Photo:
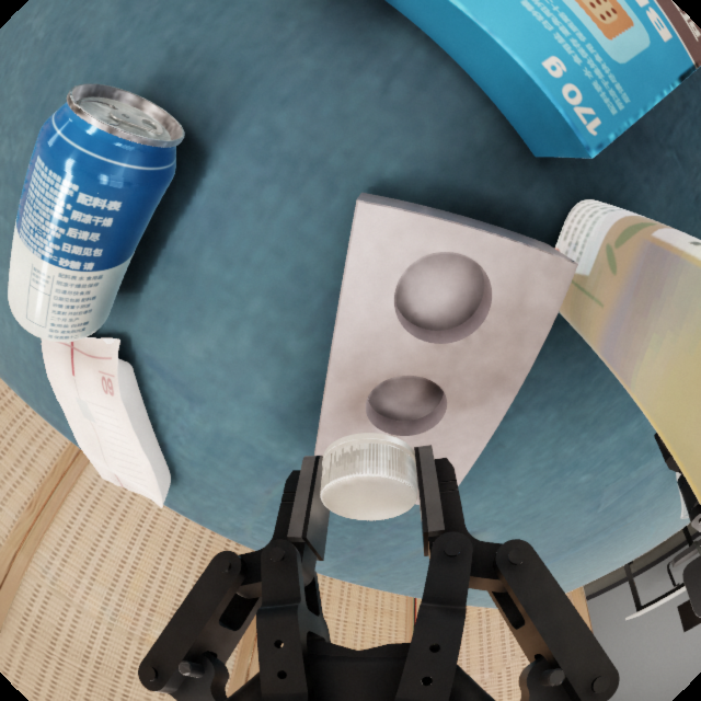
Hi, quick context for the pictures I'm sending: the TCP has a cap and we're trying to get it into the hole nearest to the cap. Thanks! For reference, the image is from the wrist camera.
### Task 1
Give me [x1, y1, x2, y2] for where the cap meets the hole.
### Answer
[280, 260, 520, 500]
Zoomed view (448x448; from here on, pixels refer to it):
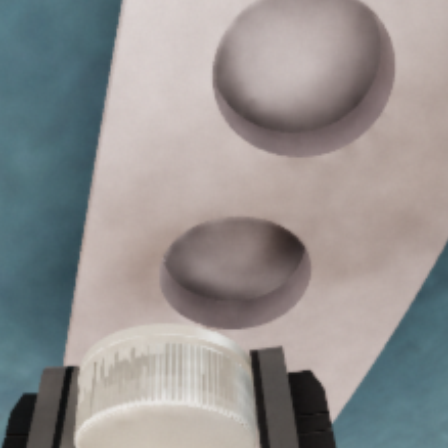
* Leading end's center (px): (166, 378)
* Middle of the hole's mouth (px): (235, 277)
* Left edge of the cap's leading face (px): (80, 378)
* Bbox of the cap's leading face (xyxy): [80, 322, 253, 422]
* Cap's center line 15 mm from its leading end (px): (165, 439)
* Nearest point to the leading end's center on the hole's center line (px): (241, 375)
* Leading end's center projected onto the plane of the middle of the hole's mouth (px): (172, 281)
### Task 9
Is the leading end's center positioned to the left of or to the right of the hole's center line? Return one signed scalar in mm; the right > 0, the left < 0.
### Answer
-16
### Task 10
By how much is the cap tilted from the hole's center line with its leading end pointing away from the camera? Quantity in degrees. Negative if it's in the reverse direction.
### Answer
-3
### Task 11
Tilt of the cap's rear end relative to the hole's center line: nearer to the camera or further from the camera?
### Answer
Further
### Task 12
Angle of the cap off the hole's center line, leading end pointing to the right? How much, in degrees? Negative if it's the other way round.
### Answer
-2
